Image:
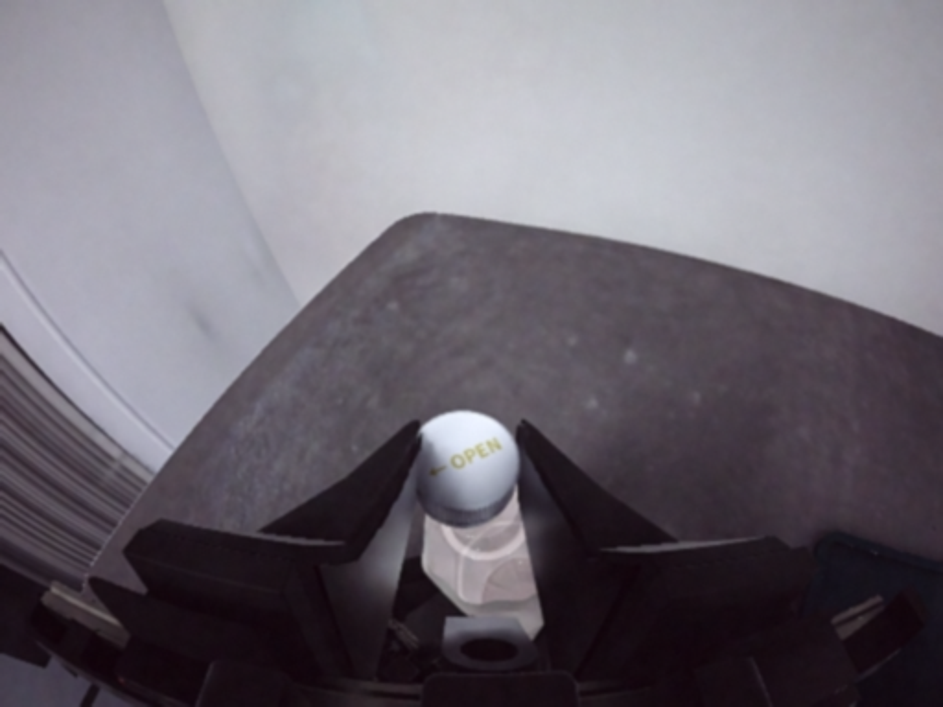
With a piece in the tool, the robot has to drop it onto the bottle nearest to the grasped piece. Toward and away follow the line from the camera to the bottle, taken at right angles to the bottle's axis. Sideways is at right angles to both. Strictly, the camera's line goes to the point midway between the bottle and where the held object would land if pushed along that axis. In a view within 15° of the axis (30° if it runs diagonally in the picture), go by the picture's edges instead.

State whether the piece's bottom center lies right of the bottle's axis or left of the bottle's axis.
left
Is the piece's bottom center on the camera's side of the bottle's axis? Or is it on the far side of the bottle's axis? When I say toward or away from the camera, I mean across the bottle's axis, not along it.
far side
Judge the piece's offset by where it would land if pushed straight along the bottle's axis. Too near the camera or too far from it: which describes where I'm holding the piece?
Too far from it.
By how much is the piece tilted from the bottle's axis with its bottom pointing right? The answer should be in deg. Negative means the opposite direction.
-11
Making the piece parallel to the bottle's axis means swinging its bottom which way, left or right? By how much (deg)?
11° right
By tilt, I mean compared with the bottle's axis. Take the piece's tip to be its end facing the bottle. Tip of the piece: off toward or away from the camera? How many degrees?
Away, 7°
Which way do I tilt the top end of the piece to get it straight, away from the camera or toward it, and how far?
Away from the camera, 7 degrees
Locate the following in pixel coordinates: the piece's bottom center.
(462, 479)
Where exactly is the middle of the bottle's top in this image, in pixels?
(479, 501)
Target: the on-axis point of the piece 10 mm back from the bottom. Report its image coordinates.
(463, 465)
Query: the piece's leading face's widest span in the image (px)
103
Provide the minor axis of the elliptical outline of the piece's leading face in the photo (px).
93
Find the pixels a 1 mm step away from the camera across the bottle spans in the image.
2.9
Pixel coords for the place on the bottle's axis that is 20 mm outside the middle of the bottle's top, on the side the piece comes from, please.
(467, 473)
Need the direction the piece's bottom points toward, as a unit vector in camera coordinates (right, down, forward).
[-0.05, 0.64, 0.77]
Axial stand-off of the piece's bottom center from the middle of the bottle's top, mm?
11.3 mm
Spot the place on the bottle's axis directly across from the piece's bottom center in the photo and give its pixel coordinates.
(473, 486)
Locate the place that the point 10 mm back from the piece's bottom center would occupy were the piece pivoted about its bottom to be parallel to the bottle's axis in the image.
(455, 464)
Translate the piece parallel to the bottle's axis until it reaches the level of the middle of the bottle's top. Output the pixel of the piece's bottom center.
(470, 494)
